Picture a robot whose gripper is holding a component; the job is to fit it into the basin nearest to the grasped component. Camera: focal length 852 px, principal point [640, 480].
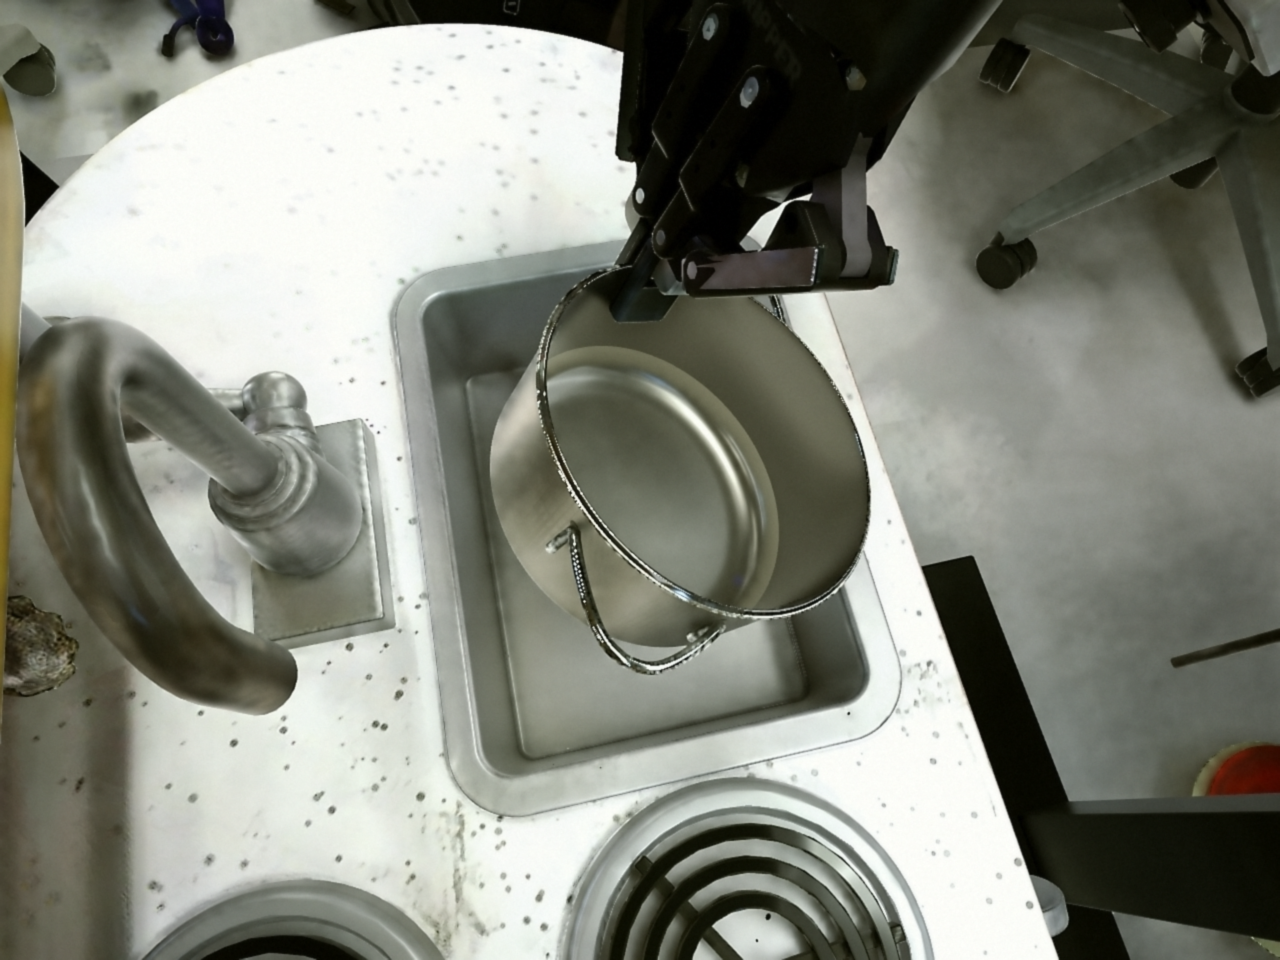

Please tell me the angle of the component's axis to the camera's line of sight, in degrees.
39 deg
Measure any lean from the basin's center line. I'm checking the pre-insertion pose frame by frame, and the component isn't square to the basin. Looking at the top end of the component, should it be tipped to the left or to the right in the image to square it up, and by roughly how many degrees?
To the left, about 28°
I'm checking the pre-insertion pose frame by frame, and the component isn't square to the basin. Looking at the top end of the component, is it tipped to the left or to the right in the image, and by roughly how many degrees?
To the right, about 28°
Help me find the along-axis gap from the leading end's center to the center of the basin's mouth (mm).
46 mm
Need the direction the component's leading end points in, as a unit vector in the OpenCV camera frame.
[-0.50, 0.42, 0.76]
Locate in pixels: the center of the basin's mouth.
[625, 480]
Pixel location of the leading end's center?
[628, 501]
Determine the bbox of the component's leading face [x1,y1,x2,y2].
[500, 382, 741, 635]
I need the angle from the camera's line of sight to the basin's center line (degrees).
22 deg
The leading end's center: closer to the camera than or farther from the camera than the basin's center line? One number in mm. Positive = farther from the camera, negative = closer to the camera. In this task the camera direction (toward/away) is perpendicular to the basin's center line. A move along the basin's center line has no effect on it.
-27
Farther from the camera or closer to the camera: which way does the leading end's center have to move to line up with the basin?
Farther
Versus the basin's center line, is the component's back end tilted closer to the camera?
No
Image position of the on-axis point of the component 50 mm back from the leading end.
[701, 442]
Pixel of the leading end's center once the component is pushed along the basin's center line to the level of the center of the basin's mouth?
[626, 538]
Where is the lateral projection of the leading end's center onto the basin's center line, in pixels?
[627, 437]
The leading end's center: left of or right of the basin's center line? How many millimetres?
Right, 2 mm
